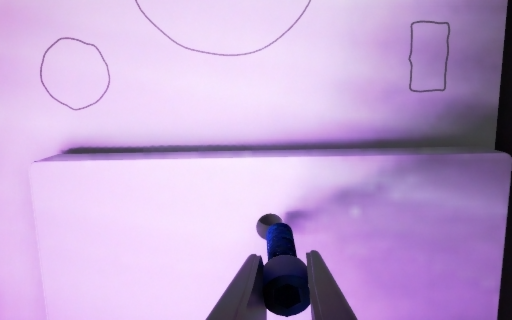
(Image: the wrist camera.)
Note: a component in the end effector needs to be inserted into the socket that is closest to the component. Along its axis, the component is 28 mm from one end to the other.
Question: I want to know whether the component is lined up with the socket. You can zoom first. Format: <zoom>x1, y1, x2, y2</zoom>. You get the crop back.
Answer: <zoom>230, 200, 350, 320</zoom>
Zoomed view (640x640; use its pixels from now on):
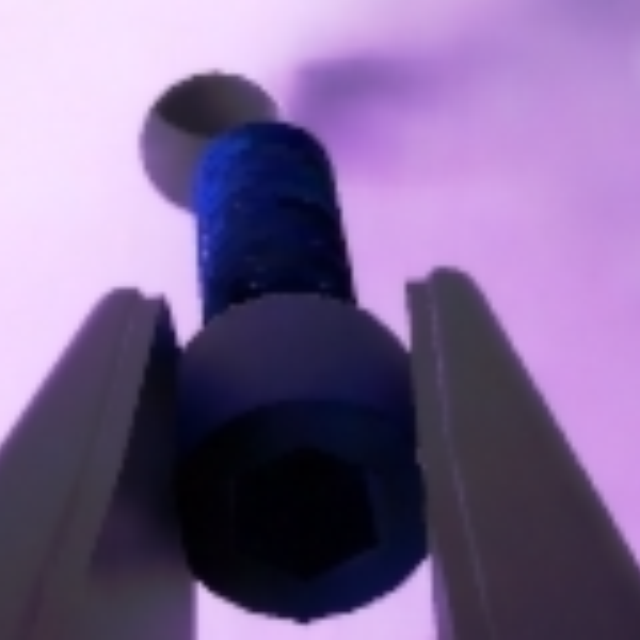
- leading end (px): (262, 176)
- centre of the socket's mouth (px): (216, 145)
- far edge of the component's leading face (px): (268, 237)
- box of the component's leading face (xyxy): [191, 114, 333, 237]
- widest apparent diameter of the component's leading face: 142 px
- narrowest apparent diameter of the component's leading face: 121 px
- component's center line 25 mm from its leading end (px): (300, 471)
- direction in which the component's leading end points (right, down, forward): [-0.01, -0.36, 0.93]
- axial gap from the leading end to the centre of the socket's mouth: 7.1 mm
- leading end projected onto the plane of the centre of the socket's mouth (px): (256, 133)

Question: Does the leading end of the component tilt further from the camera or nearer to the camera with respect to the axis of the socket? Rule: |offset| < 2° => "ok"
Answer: nearer

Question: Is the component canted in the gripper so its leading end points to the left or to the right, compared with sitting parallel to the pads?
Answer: left

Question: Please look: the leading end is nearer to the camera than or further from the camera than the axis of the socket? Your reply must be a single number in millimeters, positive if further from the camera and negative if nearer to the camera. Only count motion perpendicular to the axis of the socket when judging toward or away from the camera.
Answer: -0.4

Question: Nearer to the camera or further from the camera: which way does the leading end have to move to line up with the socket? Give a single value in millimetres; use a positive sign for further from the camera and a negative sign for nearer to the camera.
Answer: 0.4
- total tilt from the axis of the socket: 11°
